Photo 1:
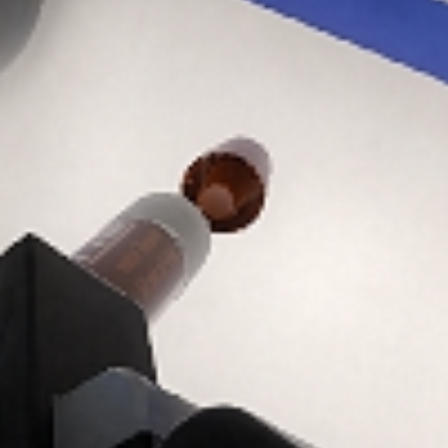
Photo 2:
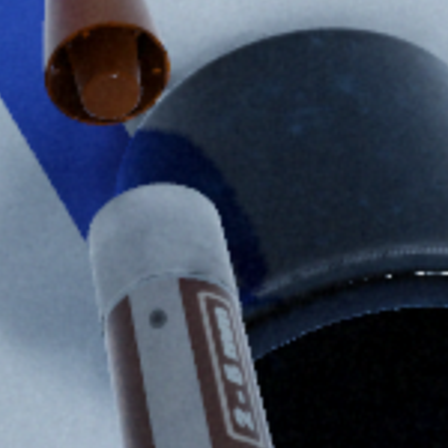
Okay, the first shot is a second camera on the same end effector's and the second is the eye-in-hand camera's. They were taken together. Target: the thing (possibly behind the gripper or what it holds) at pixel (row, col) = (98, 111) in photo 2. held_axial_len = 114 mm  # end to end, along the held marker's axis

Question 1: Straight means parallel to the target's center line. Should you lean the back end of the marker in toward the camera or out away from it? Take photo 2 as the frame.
toward
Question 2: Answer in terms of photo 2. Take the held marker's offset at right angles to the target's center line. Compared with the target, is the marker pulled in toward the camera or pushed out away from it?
Pushed out
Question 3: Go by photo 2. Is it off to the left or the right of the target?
right
